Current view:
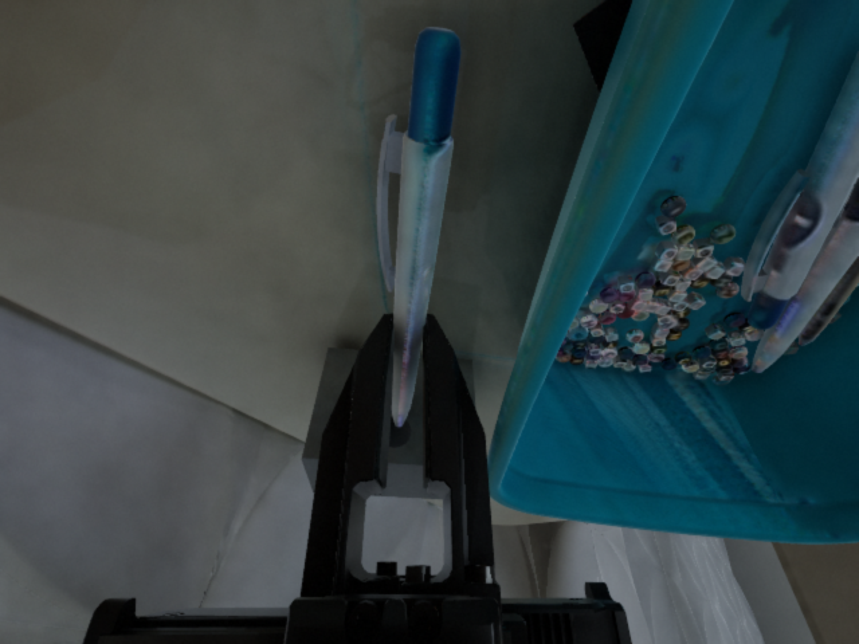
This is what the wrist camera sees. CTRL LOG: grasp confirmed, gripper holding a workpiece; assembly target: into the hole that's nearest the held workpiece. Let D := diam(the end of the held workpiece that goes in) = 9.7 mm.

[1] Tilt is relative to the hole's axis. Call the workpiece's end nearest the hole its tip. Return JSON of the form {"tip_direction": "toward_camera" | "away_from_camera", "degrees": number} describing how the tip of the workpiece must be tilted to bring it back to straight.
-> {"tip_direction": "away_from_camera", "degrees": 3}

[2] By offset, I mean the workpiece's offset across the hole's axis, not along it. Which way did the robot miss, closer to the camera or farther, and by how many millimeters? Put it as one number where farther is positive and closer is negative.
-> +2.7 mm

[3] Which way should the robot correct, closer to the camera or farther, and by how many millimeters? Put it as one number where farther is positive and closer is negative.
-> -2.7 mm

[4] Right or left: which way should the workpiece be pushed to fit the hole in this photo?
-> It should be pushed to the left.
